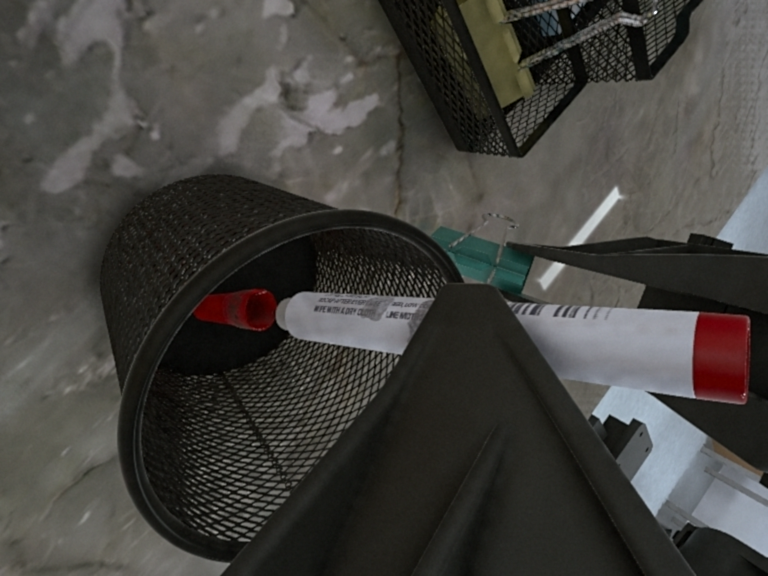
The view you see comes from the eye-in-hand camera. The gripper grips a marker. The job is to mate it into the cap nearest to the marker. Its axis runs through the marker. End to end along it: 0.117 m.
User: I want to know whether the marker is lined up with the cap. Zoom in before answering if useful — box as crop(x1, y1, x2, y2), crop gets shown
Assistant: crop(150, 200, 340, 390)
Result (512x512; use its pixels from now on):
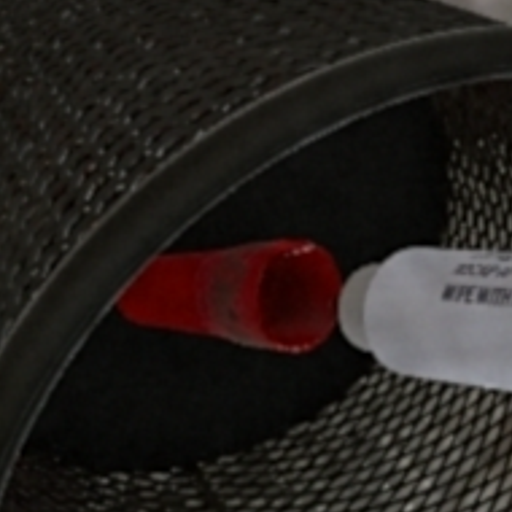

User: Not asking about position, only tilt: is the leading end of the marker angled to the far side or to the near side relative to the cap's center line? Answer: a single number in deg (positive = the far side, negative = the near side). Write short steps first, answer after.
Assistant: If it were straight, the marker would be seen about 41° from end-on
It's seen about 36° from end-on
Its back end leans 41 - 36 = 5° to the near side, so its leading end points to the far side
Answer: +5

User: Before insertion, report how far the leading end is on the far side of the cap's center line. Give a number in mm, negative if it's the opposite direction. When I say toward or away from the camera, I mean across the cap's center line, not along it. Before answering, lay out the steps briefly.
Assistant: Leading end at (332, 303), cap at (300, 295)
Gap along the axis ≈ 12.4 mm
Pushed straight in, it lands at (264, 300)
Its miss has a component of 35.7 px to the near side
Scale that way ≈ 6.49 px/mm
Offset = 35.7 / 6.49 = 5.5 mm
Answer: -5.5

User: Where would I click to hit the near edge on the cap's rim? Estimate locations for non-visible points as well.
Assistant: (258, 294)

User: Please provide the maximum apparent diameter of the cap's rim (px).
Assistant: 99 px

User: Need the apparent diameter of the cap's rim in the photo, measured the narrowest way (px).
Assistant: 79 px

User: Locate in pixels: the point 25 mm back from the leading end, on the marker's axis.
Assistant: (476, 317)

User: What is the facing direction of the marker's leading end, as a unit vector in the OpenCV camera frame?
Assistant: [-0.76, -0.02, 0.65]

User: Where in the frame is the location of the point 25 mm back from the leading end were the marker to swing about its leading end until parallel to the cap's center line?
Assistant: (492, 309)
